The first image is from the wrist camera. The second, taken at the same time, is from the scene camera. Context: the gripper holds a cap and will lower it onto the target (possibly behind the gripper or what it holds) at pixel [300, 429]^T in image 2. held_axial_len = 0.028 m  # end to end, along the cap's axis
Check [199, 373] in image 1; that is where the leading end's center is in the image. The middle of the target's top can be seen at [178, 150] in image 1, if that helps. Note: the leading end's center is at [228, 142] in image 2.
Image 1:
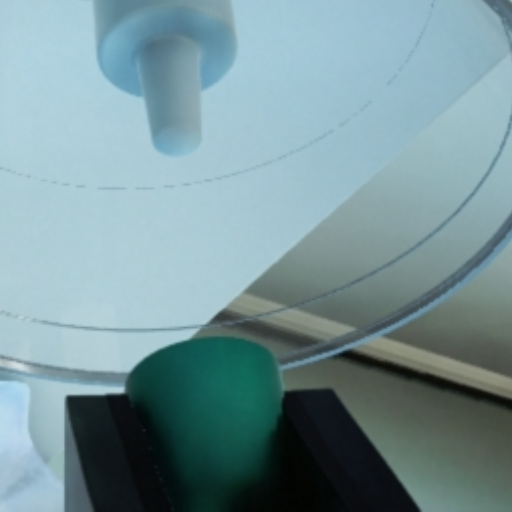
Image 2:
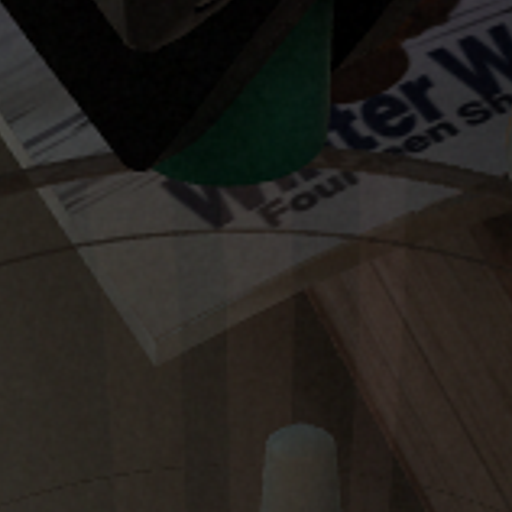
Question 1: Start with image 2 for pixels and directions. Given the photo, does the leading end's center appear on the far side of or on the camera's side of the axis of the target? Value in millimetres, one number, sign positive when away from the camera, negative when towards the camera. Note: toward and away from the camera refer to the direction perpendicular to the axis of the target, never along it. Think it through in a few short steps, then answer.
Image 2: leading end at [228, 142], target at [300, 429]
Image 1: leading end at [199, 373], target at [178, 150]
Let g be the gap along the axis, d the offset away from image 2's camera, and s the offset to the right in image 2
s ≈ -6.3 mm
In image 2 it looks 24.6 mm out along the axis: 0.86 g + 0.52 d = 24.6
In image 1 it looks -0.8 mm across the axis (right is positive): -0.83 d - 0.55 s = -0.8
Solving: g = 25.5 mm, d = 5.1 mm
So: 5.1

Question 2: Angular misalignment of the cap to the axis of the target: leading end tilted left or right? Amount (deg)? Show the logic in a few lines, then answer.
Leading end at [228, 142]
10 mm back along its center line: [225, 37]
If it were straight, that would be at [228, 38]
The difference has a component of 2.5 px left
At about 11.78 px/mm, that's 2.5 / 11.78 = 0.2 mm
Its back end leans asin(0.2 / 10) = 1° that way, so its leading end points right
So: 1° right

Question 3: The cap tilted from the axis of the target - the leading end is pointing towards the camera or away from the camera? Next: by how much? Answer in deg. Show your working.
Leading end at [228, 142]
10 mm back along its center line: [225, 37]
If it were straight, that would be at [228, 38]
The difference has a component of 1.3 px away from the camera
At about 5.48 px/mm, that's 1.3 / 5.48 = 0.2 mm
Its back end leans asin(0.2 / 10) = 1° that way, so its leading end points towards the camera
So: 1° towards
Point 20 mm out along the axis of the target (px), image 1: [196, 290]
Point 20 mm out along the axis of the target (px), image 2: [301, 228]
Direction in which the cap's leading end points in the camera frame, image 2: [0.06, 0.88, 0.47]
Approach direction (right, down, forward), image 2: [0.04, 0.87, 0.49]
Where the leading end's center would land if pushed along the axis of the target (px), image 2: [229, 398]
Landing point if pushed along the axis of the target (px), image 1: [177, 192]
